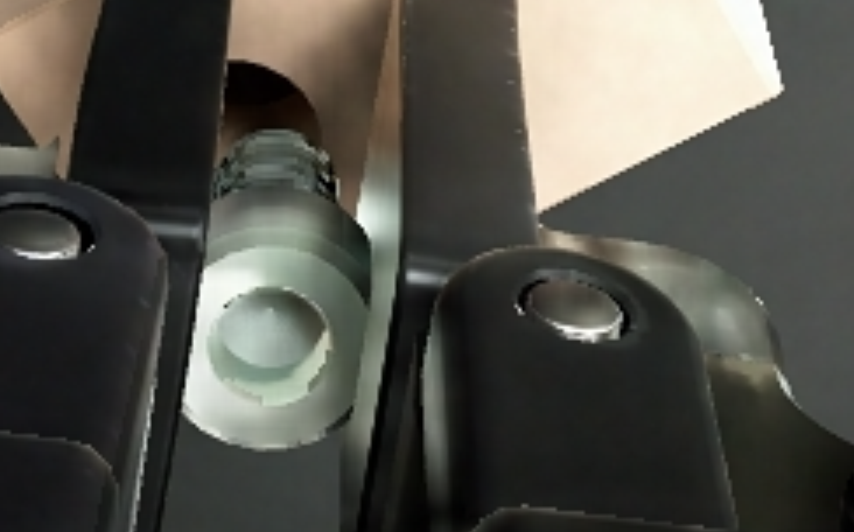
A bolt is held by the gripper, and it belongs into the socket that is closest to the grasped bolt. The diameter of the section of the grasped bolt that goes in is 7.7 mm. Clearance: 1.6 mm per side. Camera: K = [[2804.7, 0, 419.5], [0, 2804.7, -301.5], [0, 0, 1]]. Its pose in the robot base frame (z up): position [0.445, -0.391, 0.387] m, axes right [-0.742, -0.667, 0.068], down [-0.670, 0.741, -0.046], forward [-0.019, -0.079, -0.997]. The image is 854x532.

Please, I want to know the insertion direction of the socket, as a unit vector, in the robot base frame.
[0.21, -0.32, -0.92]
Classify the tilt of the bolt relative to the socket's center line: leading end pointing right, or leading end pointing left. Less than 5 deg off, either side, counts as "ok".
ok
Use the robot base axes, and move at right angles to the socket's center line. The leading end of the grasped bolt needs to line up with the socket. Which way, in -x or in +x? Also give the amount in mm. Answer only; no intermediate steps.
+x, 3.4 mm
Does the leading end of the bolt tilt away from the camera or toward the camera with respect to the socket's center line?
away
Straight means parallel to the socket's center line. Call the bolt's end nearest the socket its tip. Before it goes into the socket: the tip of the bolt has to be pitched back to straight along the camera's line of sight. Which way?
Toward the lens
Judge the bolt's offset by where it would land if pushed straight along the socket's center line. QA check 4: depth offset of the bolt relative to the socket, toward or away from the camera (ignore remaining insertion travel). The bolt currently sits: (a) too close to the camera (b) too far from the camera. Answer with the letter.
b
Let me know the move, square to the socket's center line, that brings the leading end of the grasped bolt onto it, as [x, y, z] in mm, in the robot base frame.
[3.4, 0.4, 0.6]
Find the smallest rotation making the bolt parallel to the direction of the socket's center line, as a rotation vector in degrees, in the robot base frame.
[-9, -5, 0]
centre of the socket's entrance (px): [232, 139]
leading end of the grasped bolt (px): [275, 189]
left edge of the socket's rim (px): [143, 130]
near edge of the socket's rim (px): [241, 60]
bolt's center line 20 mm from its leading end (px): [271, 311]
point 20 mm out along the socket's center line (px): [209, 314]
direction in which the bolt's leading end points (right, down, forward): [-0.04, -0.16, 0.99]
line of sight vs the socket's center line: 29 deg
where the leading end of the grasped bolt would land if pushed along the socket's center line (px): [277, 170]
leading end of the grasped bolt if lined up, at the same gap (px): [230, 157]
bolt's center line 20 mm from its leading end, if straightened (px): [257, 371]
